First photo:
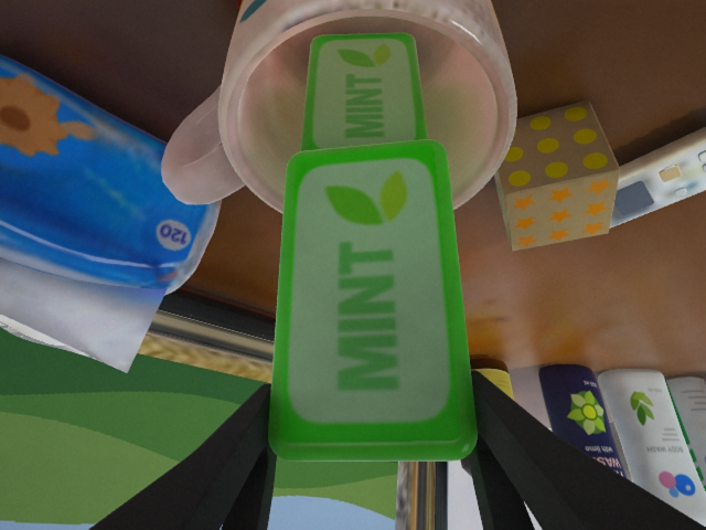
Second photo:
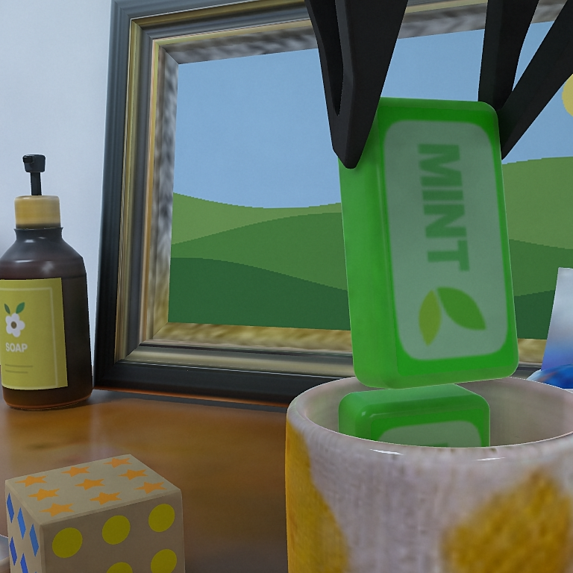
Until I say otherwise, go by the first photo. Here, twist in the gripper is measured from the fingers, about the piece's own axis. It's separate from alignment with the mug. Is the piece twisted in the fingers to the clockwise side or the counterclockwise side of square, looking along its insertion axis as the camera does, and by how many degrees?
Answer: the counterclockwise side, 6 degrees

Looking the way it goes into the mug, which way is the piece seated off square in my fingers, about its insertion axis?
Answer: Counterclockwise

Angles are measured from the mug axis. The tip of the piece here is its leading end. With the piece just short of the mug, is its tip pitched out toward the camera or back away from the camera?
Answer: Out toward the camera

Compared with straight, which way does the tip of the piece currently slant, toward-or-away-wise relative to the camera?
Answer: Toward the camera

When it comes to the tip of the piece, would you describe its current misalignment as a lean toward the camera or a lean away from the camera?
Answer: Toward
